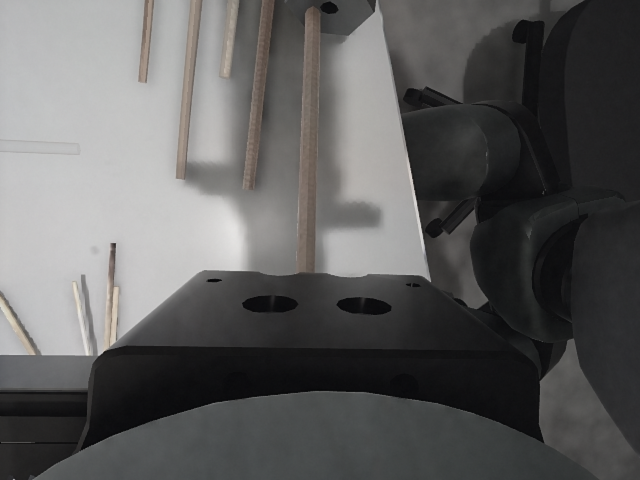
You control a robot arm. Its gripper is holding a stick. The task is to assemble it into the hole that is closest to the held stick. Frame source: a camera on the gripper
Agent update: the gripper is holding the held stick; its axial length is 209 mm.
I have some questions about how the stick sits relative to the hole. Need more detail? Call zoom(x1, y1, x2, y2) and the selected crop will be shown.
zoom(280, 0, 380, 100)
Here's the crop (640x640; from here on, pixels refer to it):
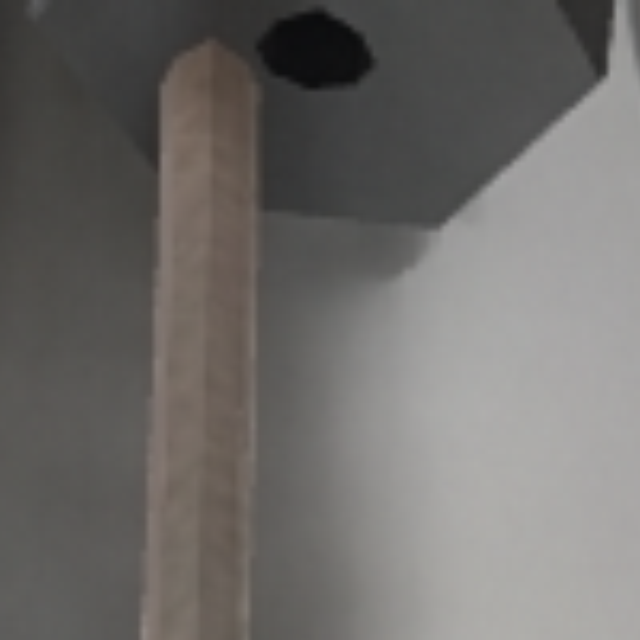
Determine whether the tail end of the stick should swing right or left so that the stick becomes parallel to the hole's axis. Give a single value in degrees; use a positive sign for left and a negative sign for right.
4
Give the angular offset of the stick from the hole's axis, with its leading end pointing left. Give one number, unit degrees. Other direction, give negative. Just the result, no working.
4
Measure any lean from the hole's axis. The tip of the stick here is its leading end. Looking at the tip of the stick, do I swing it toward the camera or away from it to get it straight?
Toward
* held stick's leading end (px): [209, 83]
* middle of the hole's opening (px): [317, 52]
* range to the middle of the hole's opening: 20.9 cm
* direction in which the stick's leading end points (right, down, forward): [0.01, -0.95, 0.31]
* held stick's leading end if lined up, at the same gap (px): [312, 95]
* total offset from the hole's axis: 8 mm
